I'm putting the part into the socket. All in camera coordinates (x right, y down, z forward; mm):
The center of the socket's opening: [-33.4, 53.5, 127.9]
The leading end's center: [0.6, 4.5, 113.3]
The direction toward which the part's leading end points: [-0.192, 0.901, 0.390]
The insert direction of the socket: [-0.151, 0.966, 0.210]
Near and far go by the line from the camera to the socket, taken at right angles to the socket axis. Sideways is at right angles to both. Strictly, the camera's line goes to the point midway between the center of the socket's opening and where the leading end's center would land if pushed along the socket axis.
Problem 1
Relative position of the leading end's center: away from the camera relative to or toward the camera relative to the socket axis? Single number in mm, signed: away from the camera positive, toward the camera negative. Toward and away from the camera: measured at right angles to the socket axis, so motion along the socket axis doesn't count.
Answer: -6

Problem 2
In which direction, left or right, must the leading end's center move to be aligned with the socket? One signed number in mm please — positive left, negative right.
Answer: 26

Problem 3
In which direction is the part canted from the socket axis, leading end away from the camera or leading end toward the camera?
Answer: away
